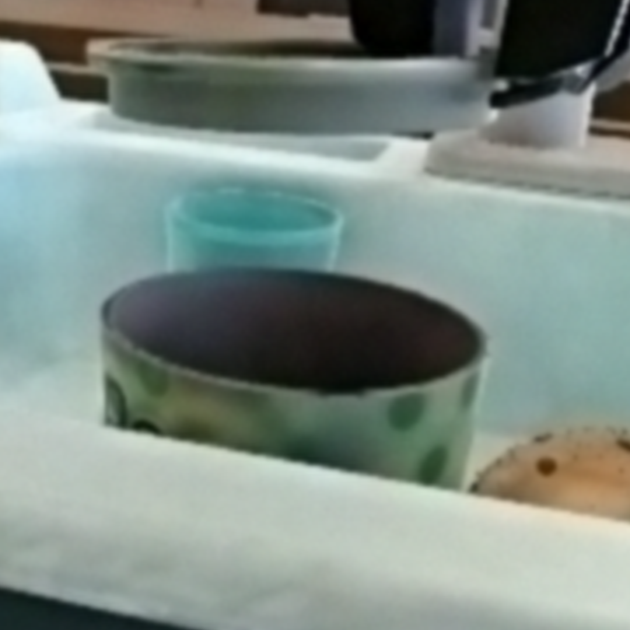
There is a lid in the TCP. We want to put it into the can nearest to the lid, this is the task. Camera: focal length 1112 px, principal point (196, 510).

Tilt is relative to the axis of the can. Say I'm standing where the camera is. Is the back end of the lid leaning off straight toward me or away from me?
Away
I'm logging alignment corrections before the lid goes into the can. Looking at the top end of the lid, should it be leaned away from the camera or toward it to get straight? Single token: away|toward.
toward
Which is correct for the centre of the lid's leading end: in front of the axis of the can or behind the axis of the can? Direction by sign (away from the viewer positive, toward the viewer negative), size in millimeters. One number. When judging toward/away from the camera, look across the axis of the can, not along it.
5
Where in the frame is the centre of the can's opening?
(293, 320)
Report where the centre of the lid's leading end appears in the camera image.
(300, 112)
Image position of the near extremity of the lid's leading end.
(296, 135)
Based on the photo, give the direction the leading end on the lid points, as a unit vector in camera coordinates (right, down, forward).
[-0.01, 0.90, 0.43]
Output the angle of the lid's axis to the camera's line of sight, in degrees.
85
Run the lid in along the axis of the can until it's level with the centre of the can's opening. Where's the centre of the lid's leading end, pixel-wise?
(281, 310)
